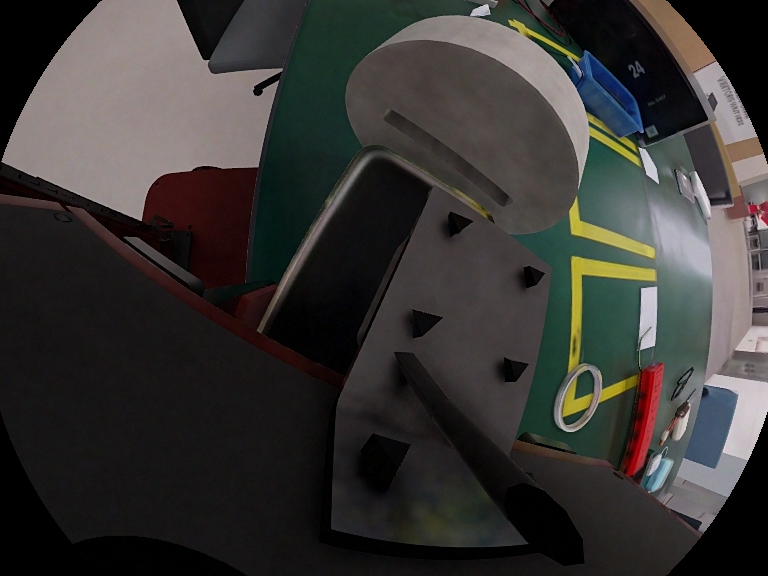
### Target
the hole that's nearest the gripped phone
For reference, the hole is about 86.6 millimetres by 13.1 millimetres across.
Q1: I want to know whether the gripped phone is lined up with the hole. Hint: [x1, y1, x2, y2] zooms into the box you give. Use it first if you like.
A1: [240, 40, 600, 400]
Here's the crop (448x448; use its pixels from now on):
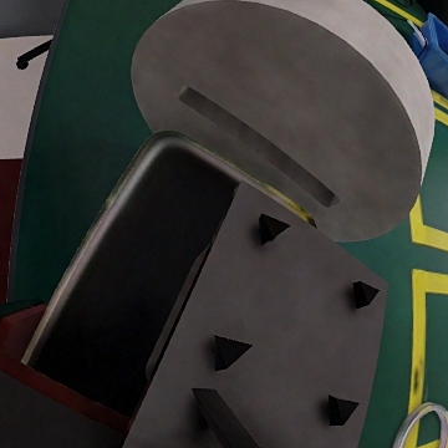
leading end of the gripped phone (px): (243, 174)
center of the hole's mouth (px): (261, 145)
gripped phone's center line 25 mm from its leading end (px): (219, 221)
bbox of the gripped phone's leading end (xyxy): [167, 125, 316, 221]
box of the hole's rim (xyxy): [177, 83, 342, 208]
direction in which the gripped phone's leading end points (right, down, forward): [0.45, -0.89, 0.13]
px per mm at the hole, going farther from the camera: 1.3
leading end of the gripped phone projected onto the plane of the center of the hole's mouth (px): (260, 148)
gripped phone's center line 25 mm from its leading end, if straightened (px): (214, 218)
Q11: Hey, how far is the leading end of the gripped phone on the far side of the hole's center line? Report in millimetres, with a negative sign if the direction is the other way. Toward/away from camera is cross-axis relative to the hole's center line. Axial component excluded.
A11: 2
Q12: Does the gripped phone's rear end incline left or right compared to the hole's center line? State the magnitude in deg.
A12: 5° right
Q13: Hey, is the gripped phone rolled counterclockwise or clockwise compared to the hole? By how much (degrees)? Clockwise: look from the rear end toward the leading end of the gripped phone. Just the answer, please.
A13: 0°
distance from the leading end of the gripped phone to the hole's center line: 2 mm
